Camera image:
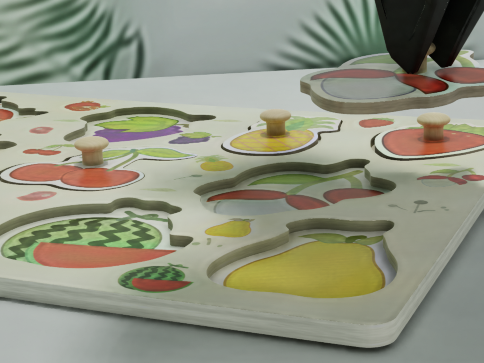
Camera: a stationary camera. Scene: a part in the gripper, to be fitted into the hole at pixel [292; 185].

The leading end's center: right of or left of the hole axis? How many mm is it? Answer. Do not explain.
37.0 mm right

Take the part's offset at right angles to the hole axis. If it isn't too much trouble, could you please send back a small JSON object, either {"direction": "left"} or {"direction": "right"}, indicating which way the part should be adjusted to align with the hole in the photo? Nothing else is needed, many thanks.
{"direction": "left"}

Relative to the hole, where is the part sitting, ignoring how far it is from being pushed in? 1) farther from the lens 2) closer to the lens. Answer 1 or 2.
2

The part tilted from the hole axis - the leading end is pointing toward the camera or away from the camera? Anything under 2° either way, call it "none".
Away

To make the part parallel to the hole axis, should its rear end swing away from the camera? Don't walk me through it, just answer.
Yes
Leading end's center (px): [403, 84]
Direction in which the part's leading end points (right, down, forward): [0.04, 0.94, 0.34]
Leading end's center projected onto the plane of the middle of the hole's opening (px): [402, 191]
